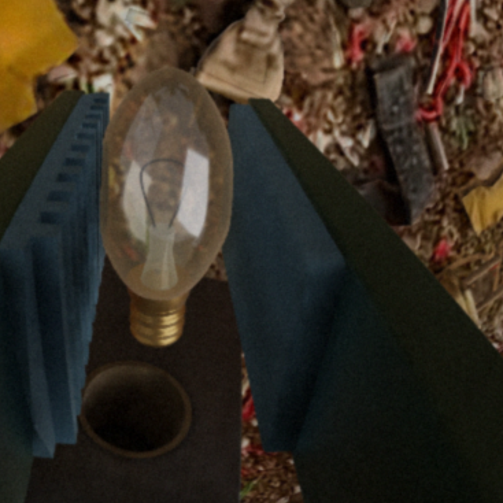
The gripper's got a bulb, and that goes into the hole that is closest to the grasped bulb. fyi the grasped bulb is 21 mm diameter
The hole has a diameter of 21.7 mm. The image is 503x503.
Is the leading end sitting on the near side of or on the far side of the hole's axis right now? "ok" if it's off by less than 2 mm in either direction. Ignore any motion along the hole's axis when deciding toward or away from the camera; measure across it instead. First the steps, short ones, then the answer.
Leading end at (155, 340), hole at (134, 406)
Gap along the axis ≈ 24.0 mm
Pushed straight in, it lands at (134, 407)
Its miss has a component of 1.0 px to the near side
Scale that way ≈ 3.92 px/mm
Offset = 1.0 / 3.92 = 0.3 mm
Answer: ok
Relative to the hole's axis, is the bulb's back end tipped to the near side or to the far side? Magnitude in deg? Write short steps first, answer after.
If it were straight, the bulb would be seen about 39° from end-on
It's seen about 47° from end-on
Its back end leans 47 - 39 = 8° to the far side, so its leading end points to the near side
Answer: 8 degrees to the far side
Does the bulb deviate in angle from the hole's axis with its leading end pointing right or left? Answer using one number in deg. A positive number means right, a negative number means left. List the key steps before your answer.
Leading end at (155, 340)
30 mm back along its center line: (165, 187)
If it were straight, that would be at (196, 208)
The difference has a component of 37.2 px left
At about 6.99 px/mm, that's 37.2 / 6.99 = 5.3 mm
Its back end leans asin(5.3 / 30) = 10° that way, so its leading end points right
Answer: +10
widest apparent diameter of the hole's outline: 104 px
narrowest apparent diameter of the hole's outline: 85 px
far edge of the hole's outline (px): (147, 368)
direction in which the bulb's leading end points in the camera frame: [-0.07, 0.92, 0.37]
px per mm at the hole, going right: 4.8
